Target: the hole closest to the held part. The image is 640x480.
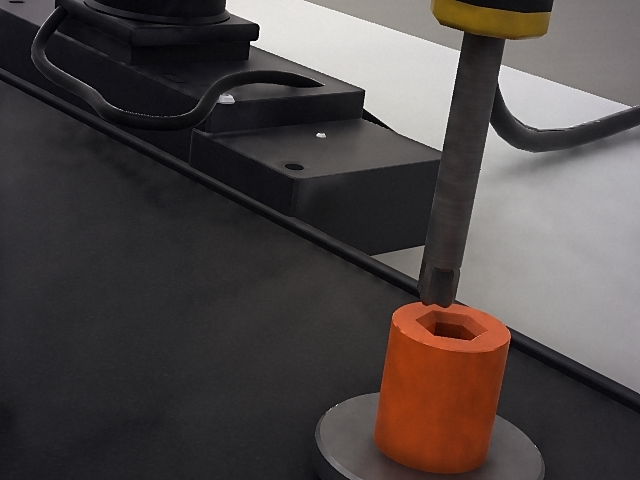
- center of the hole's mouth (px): (451, 325)
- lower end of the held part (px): (434, 302)
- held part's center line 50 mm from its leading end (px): (474, 91)
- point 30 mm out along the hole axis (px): (473, 204)
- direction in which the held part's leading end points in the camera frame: [-0.15, 0.93, 0.33]
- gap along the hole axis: 6.5 mm
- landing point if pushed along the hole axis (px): (429, 328)
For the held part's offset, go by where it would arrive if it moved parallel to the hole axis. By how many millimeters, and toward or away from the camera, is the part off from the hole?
4.2 mm toward the camera.
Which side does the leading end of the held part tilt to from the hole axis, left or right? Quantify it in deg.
left, 0.9 degrees
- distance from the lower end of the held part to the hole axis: 6.4 mm
